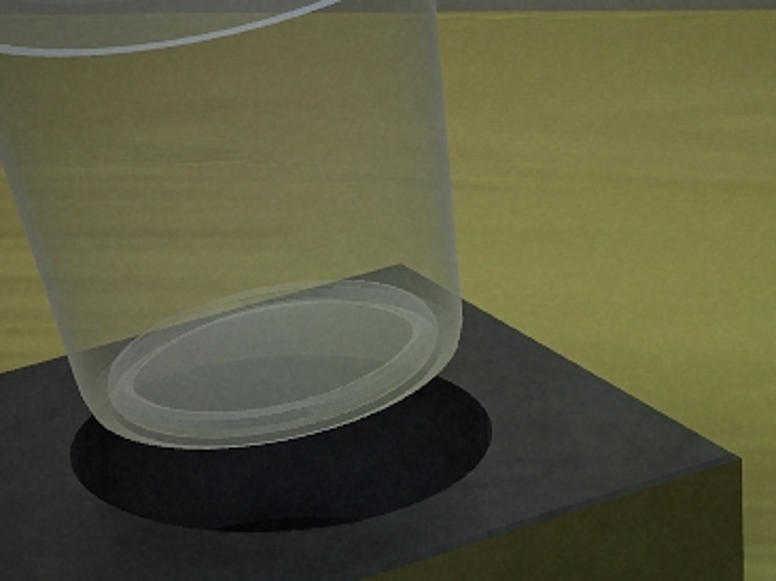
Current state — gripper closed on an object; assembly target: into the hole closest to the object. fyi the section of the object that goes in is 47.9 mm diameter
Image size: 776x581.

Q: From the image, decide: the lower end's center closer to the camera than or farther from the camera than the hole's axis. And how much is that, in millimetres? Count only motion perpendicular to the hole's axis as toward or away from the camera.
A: 0 mm
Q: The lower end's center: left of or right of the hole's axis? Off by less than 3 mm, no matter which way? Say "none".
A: none
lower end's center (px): [275, 371]
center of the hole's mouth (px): [281, 439]
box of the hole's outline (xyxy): [70, 355, 492, 532]
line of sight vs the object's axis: 67°
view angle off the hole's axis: 65°
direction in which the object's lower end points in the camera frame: [0.16, 0.90, 0.41]
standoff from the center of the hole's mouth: 9 mm
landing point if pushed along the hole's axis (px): [280, 440]
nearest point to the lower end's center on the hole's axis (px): [276, 369]
